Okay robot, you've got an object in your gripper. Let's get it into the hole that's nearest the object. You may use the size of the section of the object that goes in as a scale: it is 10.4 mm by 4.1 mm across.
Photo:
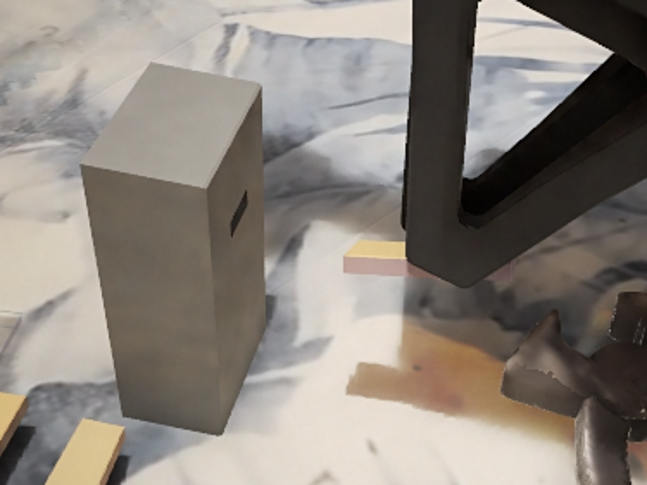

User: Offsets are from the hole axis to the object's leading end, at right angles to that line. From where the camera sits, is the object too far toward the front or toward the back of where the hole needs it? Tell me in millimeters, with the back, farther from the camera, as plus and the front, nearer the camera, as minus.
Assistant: +4.8 mm

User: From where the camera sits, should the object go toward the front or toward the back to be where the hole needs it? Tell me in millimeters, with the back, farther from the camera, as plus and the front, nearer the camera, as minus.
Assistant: -4.8 mm

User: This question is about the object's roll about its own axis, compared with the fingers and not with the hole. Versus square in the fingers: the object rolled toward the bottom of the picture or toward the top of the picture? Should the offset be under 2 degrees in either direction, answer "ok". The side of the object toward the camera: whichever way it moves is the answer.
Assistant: up

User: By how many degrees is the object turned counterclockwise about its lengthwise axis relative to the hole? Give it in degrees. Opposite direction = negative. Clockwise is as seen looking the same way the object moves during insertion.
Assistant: -24

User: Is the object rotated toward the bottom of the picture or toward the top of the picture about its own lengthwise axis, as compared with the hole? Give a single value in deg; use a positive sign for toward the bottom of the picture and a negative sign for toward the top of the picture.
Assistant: -24

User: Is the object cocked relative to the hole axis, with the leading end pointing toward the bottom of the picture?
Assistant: yes

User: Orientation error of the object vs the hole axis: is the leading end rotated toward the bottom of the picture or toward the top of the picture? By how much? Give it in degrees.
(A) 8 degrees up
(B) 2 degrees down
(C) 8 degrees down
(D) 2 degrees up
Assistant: C
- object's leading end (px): (348, 255)
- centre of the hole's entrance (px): (239, 213)
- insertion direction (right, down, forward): [-0.98, -0.19, 0.03]
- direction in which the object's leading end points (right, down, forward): [-0.99, -0.04, 0.10]
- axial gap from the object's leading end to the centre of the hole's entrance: 22.9 mm
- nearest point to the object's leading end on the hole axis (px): (349, 234)
